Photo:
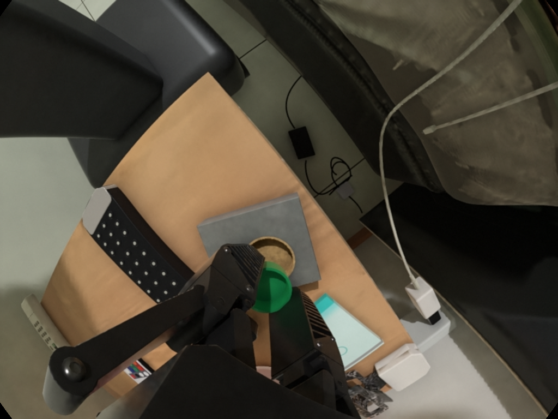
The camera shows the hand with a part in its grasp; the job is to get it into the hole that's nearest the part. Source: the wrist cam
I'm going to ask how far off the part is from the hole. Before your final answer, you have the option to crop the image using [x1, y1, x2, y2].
[210, 180, 350, 320]
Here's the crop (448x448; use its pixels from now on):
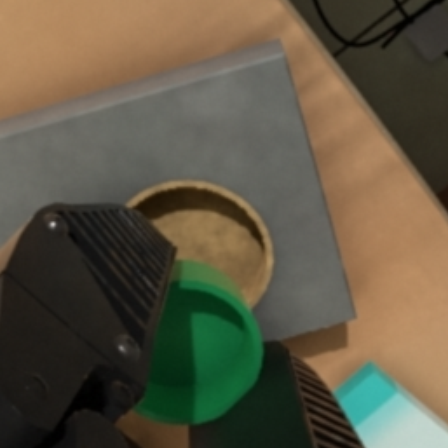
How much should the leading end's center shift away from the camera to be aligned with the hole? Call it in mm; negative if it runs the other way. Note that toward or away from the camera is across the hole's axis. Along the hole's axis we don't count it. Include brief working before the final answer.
Leading end at (178, 326), hole at (188, 259)
Gap along the axis ≈ 7.5 mm
Pushed straight in, it lands at (180, 309)
Its miss has a component of 50.8 px away from the camera
Scale that way ≈ 4.15 px/mm
Offset = 50.8 / 4.15 = 12.2 mm
Final answer: -12.2
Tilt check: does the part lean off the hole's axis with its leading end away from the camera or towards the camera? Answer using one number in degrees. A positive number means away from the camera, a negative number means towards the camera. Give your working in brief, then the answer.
Leading end at (178, 326)
10 mm back along its center line: (181, 345)
If it were straight, that would be at (174, 351)
The difference has a component of 7.0 px towards the camera
At about 4.29 px/mm, that's 7.0 / 4.29 = 1.6 mm
Its tail end leans asin(1.6 / 10) = 9° that way, so its leading end points away from the camera
Final answer: 9
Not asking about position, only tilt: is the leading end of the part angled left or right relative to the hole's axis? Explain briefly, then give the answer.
Leading end at (178, 326)
10 mm back along its center line: (181, 345)
If it were straight, that would be at (174, 351)
The difference has a component of 5.8 px right
At about 5.16 px/mm, that's 5.8 / 5.16 = 1.1 mm
Its tail end leans asin(1.1 / 10) = 6° that way, so its leading end points left
Final answer: left
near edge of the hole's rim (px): (200, 187)
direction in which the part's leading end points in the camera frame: [-0.11, -0.07, 0.99]
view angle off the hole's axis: 25°
